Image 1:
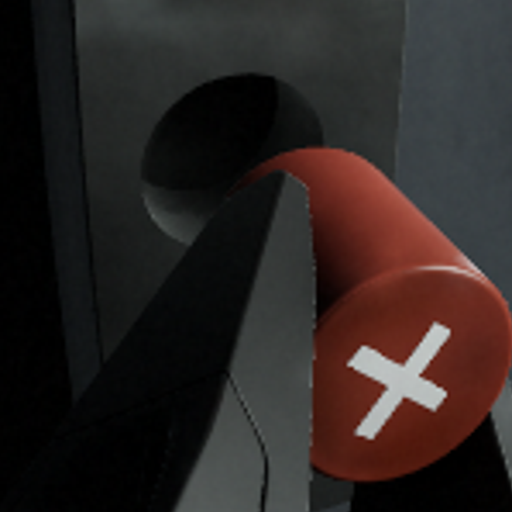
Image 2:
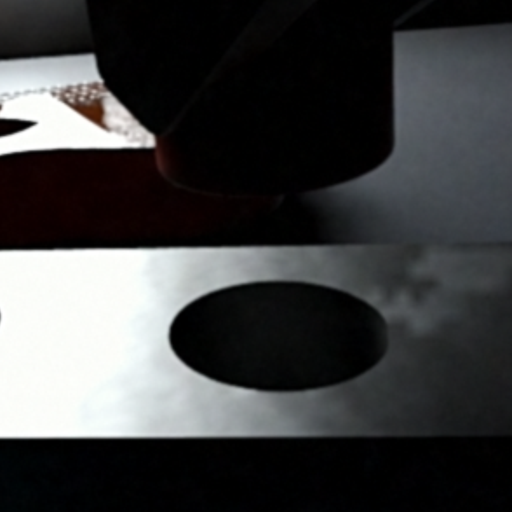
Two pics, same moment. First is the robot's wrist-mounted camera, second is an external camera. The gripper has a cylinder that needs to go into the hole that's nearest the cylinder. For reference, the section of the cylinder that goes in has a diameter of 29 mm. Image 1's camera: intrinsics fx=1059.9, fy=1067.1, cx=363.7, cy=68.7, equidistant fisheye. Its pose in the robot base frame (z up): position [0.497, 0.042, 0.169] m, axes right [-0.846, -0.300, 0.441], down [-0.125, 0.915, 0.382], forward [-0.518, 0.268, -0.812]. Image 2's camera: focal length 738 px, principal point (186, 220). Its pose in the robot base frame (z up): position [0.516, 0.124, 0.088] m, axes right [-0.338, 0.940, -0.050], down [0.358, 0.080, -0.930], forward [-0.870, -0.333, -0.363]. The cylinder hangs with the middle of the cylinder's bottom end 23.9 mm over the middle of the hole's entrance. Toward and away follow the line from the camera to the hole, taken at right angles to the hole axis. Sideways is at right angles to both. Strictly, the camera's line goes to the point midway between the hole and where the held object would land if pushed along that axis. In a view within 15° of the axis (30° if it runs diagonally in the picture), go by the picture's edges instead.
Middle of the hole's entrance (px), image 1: (234, 165)
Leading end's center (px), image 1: (301, 245)
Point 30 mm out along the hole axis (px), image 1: (315, 272)
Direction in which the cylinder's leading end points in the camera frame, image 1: [-0.42, -0.32, 0.85]
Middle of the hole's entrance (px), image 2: (277, 328)
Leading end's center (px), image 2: (274, 157)
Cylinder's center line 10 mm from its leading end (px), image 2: (268, 77)
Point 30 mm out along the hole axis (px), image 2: (276, 109)
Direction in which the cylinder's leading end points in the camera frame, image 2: [0.12, 0.92, 0.38]
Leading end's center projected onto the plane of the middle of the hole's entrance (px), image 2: (275, 326)
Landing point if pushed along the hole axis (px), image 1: (238, 163)

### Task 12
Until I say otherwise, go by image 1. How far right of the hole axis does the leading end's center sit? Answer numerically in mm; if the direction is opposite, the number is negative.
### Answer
+0.7

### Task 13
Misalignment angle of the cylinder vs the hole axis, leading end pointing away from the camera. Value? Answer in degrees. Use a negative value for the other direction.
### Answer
+4

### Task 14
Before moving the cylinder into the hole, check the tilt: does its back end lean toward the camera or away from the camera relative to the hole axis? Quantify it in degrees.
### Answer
Toward, 4 degrees
